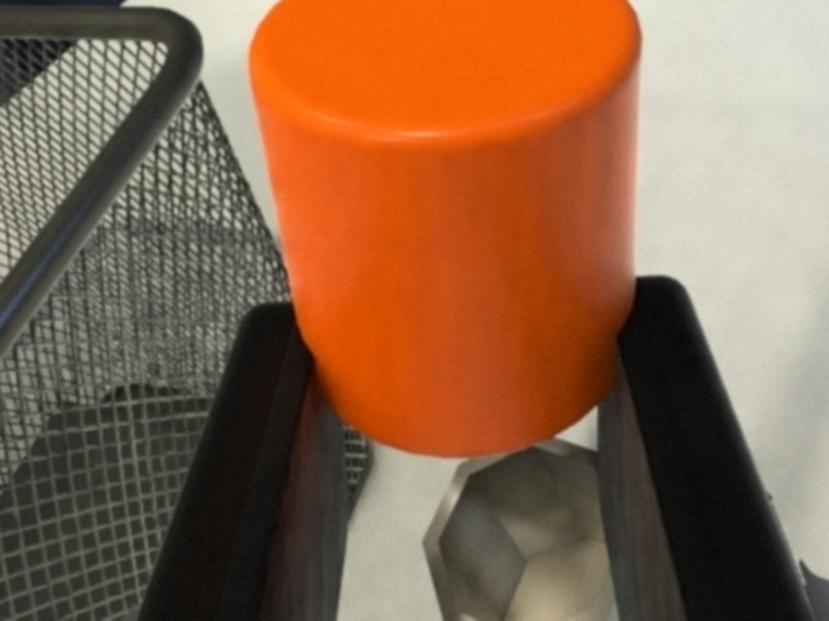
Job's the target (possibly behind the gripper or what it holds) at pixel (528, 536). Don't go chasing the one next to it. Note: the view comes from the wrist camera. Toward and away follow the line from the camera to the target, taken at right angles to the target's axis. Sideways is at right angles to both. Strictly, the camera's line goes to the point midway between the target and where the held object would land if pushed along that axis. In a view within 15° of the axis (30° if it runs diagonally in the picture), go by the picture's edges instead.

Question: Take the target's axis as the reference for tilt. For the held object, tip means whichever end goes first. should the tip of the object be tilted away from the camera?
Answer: yes
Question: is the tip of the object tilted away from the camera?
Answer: no
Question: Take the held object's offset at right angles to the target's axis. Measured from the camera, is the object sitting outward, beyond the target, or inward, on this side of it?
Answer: Outward
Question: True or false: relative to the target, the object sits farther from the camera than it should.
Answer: True
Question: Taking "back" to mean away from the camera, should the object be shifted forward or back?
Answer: forward
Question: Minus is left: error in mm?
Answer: 4.5 mm
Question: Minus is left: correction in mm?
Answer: -4.5 mm
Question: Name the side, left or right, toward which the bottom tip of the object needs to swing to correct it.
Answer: right
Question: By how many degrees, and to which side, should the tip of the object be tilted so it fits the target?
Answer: 18° to the right
